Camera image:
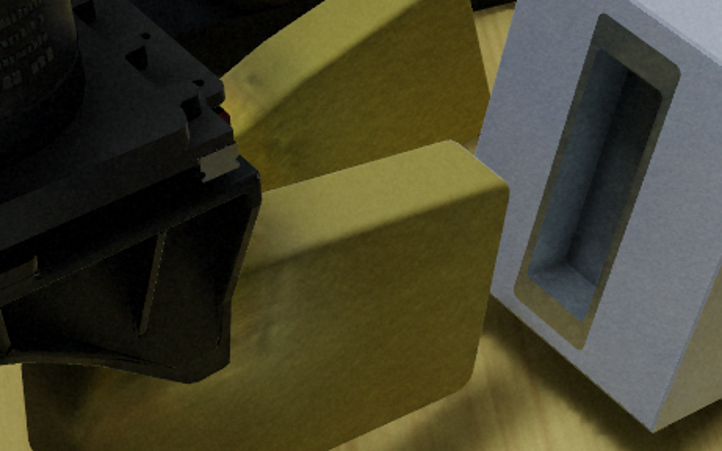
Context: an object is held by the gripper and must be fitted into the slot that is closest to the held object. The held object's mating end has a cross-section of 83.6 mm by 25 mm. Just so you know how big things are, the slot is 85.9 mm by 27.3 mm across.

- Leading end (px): (466, 265)
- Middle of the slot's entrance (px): (590, 190)
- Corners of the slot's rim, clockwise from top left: (598, 46), (664, 94), (583, 323), (526, 275)
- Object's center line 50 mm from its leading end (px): (334, 318)
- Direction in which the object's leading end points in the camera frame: [0.66, -0.35, 0.67]
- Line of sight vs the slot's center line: 45 deg
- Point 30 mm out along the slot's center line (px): (521, 212)
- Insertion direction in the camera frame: [0.63, -0.30, 0.72]
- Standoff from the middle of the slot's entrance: 29.3 mm
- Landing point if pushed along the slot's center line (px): (533, 243)

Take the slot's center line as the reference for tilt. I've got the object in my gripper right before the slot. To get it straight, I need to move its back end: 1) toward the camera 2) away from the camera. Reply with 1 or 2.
1

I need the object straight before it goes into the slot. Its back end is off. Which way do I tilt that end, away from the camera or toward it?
Toward the camera.

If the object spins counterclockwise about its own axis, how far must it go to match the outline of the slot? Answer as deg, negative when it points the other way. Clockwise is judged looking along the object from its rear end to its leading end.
-1

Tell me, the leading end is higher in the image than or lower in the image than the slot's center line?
Lower

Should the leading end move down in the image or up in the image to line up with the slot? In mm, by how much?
Up, 10.2 mm

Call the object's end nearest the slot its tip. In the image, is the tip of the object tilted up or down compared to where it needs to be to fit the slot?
up

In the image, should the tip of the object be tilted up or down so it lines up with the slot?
down

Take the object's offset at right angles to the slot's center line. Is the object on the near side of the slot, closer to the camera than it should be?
No
